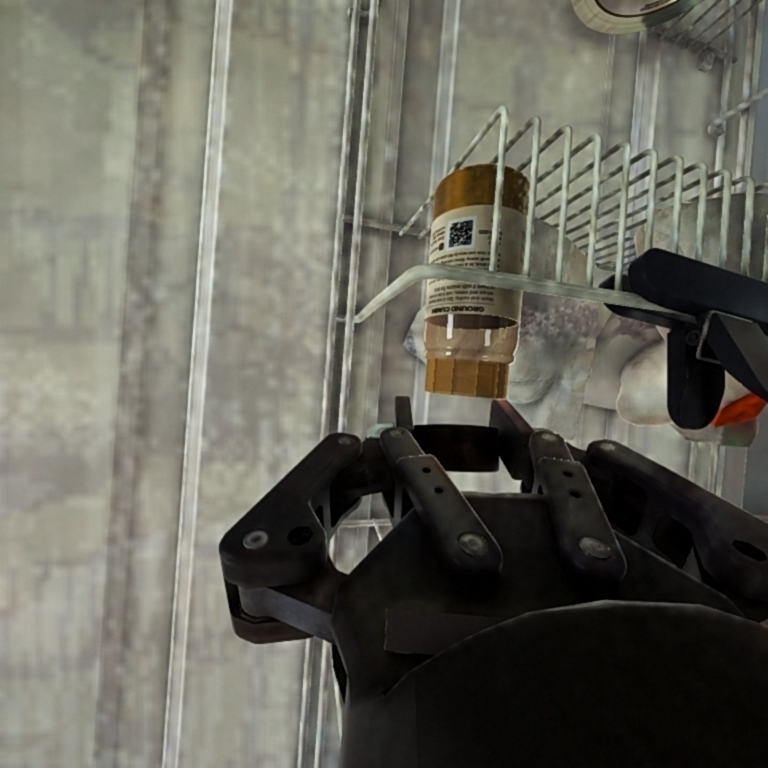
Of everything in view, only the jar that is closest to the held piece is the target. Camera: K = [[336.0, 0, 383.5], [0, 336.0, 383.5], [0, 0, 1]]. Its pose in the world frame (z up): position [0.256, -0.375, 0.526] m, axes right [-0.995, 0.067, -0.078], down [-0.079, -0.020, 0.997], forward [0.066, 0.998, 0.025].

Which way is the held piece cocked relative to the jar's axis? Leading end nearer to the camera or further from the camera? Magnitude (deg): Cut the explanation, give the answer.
13° further
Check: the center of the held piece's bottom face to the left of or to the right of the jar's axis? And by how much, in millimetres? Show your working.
Leading end at (450, 428), jar at (464, 394)
Gap along the axis ≈ 17.3 mm
Pushed straight on, it lands at (453, 393)
Its miss has a component of 11.1 px to the left
Scale that way ≈ 2.1 px/mm
Offset = 11.1 / 2.1 = 5.3 mm
=> 5.3 mm left
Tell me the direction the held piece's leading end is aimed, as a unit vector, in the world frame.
[0.05, 0.23, -0.97]
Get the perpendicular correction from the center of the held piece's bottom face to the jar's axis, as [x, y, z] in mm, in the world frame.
[-5.2, -0.7, 0.0]
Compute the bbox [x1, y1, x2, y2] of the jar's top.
[425, 390, 506, 398]
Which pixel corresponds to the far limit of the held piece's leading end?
(451, 432)
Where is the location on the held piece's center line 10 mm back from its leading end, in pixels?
(450, 449)
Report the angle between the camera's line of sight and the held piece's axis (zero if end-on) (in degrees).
85
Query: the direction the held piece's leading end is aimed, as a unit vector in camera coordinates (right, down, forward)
[0.04, -0.98, 0.21]
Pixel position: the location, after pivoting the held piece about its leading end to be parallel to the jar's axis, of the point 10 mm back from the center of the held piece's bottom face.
(448, 448)
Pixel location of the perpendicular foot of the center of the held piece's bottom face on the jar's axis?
(461, 429)
